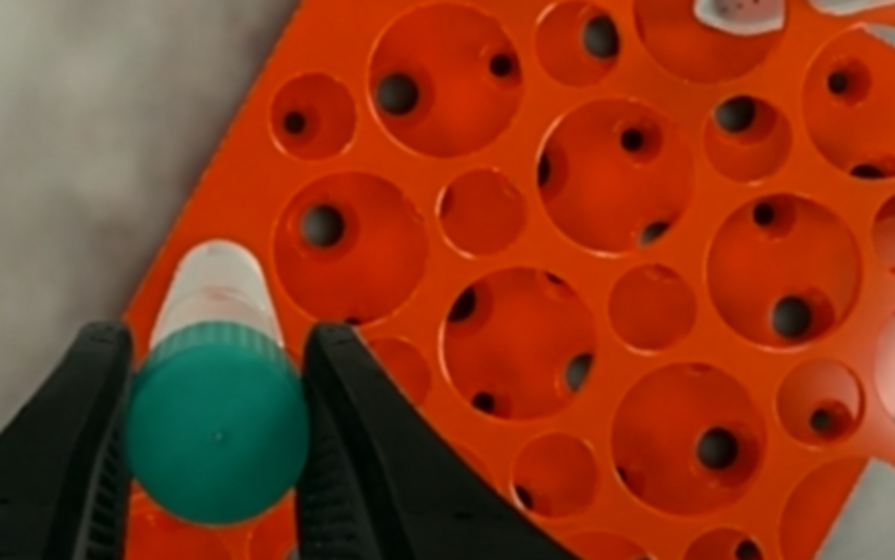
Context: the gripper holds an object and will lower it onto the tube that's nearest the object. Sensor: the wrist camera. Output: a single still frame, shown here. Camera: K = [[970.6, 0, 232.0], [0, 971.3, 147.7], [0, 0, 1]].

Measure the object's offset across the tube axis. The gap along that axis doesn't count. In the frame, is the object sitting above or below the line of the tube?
Below
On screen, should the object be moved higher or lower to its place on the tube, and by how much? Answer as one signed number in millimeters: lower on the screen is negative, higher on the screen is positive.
+6 mm
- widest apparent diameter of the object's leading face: 177 px
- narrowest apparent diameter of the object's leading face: 171 px
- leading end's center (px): (217, 405)
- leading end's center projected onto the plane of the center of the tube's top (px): (217, 400)
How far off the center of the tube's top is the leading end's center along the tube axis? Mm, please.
Unclear when looking along the axis: roughly 0 to 5 mm. A side view would settle it.
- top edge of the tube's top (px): (216, 285)
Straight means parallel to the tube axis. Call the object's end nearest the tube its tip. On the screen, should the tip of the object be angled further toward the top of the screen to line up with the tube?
No
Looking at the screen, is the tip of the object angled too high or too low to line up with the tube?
Too high
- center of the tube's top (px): (216, 353)
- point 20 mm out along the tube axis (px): (215, 394)
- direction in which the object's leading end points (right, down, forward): [-0.01, -0.07, 1.00]
